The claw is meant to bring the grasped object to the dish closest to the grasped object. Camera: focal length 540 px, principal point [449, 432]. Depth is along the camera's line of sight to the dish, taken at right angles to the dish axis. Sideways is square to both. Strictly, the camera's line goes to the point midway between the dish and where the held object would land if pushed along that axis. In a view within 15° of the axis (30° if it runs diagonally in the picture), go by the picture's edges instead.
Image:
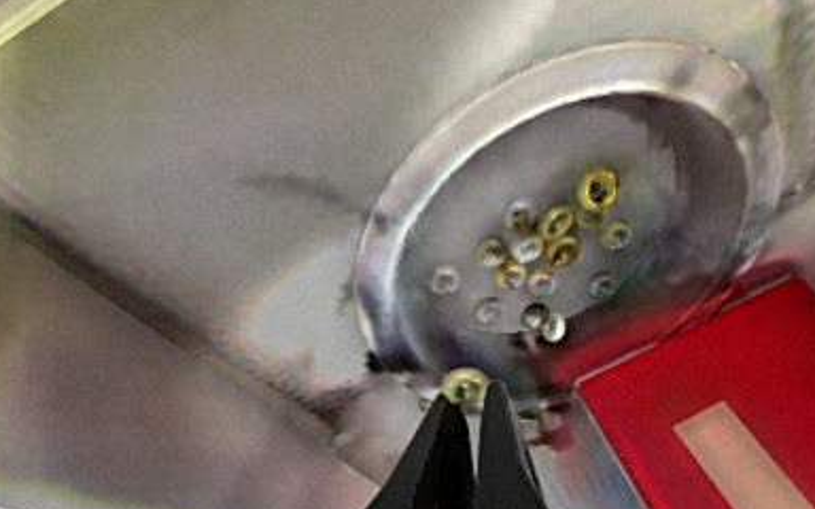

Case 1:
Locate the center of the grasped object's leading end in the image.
[466, 381]

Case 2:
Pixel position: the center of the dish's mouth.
[567, 285]

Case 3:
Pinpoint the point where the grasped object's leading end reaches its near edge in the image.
[457, 366]

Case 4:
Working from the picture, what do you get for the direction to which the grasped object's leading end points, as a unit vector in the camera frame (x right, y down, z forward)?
[0.01, -0.82, 0.57]

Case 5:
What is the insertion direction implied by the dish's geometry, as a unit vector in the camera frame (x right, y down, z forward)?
[-0.22, -0.81, 0.55]

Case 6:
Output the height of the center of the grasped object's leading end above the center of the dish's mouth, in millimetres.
26

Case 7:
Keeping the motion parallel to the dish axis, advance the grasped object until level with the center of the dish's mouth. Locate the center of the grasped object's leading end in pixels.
[442, 304]

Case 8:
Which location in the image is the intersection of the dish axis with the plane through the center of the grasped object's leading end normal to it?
[604, 357]

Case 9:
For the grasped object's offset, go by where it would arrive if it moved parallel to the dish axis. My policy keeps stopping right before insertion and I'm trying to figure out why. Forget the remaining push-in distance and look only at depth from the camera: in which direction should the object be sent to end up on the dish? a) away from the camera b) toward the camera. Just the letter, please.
a

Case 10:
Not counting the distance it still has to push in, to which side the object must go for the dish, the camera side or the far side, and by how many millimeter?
To the far side, 12 mm.

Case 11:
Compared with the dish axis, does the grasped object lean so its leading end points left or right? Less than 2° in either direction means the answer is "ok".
Right

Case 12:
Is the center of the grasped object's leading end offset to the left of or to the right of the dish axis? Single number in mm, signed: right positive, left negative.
-32

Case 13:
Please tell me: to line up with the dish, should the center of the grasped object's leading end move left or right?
Right
